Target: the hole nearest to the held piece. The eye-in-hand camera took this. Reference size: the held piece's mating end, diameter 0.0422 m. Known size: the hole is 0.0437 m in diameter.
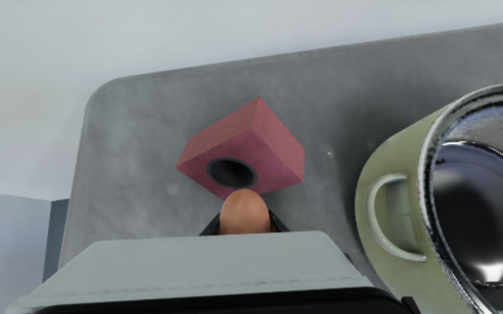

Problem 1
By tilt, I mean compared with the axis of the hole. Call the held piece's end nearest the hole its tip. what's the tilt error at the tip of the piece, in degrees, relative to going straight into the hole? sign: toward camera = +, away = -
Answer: +11°
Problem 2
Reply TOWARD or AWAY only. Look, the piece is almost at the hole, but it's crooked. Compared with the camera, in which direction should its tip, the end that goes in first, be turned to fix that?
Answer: AWAY
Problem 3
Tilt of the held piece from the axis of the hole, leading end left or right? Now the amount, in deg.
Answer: Left, 14 deg
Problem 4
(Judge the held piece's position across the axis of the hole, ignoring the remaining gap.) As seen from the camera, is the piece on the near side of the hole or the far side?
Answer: near
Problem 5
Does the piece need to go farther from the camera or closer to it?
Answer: Farther from the camera, by 7.0 mm.
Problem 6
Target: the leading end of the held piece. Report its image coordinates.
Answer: (243, 189)
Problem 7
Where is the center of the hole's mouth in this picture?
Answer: (231, 174)
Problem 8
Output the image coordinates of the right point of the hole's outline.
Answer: (253, 180)
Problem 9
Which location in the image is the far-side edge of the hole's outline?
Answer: (229, 186)
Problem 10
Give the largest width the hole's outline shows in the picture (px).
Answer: 45 px
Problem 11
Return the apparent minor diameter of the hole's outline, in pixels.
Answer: 25 px
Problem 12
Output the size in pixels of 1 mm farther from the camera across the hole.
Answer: 0.6
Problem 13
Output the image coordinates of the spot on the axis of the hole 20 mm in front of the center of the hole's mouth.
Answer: (226, 192)
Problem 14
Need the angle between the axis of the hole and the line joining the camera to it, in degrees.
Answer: 56 deg
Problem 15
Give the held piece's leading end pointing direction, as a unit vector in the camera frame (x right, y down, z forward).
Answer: [-0.05, -0.89, 0.46]
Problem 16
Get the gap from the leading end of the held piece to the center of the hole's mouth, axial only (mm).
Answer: 17.6 mm
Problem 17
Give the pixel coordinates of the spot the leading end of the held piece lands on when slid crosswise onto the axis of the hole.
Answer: (227, 190)
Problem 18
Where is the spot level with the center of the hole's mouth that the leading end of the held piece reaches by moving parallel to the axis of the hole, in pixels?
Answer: (247, 174)
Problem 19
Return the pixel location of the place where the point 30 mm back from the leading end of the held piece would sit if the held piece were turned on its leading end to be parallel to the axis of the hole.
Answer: (236, 221)
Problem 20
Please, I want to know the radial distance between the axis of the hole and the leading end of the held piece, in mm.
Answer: 15.8 mm
